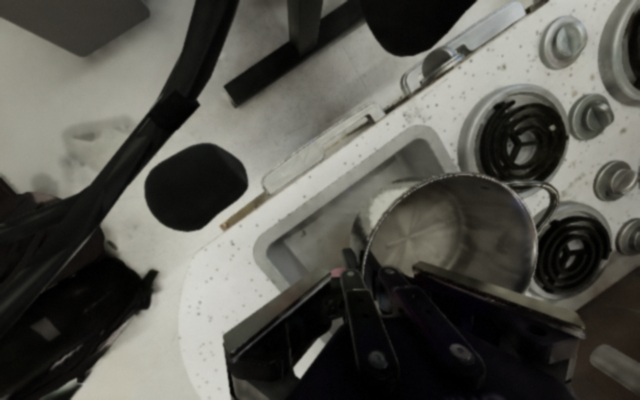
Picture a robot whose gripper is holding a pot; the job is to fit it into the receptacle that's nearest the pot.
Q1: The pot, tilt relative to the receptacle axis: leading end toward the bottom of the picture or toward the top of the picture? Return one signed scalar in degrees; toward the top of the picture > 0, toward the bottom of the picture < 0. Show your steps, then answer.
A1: Leading end at x=406, y=237
50 mm back along its center line: x=441, y=260
If it were straight, that would be at x=441, y=259
The difference has a component of 0.7 px toward the bottom of the picture
At about 1.29 px/mm, that's 0.7 / 1.29 = 0.5 mm
Its rear end leans asin(0.5 / 50) = 1° that way, so its leading end points toward the top of the picture
Answer: 1

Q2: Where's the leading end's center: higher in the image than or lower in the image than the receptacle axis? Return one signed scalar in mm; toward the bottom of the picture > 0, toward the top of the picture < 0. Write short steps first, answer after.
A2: Leading end at x=406, y=237, receptacle at x=378, y=245
Gap along the axis ≈ 47.5 mm
Pushed straight in, it lands at x=386, y=224
Its miss has a component of 21.0 px toward the top of the picture
Scale that way ≈ 0.81 px/mm
Offset = 21.0 / 0.81 = 25.9 mm
Answer: -25.9

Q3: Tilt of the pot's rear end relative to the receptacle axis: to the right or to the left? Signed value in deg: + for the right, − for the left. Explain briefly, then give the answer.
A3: Leading end at x=406, y=237
50 mm back along its center line: x=441, y=260
If it were straight, that would be at x=441, y=259
The difference has a component of 0.2 px to the right
At about 1.28 px/mm, that's 0.2 / 1.28 = 0.2 mm
Its rear end leans asin(0.2 / 50) = 0° that way
Answer: 0

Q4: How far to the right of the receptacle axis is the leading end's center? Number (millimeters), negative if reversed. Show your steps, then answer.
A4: Leading end at x=406, y=237, receptacle at x=378, y=245
Gap along the axis ≈ 47.5 mm
Pushed straight in, it lands at x=386, y=224
Its miss has a component of 7.0 px to the right
Scale that way ≈ 0.81 px/mm
Offset = 7.0 / 0.81 = 8.6 mm
Answer: 8.6

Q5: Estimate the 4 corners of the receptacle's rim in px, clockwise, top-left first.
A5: x=260, y=251, x=422, y=132, x=483, y=240, x=339, y=344

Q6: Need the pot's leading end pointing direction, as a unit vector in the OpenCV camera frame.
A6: [-0.11, -0.17, 0.98]

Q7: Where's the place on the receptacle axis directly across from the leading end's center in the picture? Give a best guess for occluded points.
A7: x=396, y=263
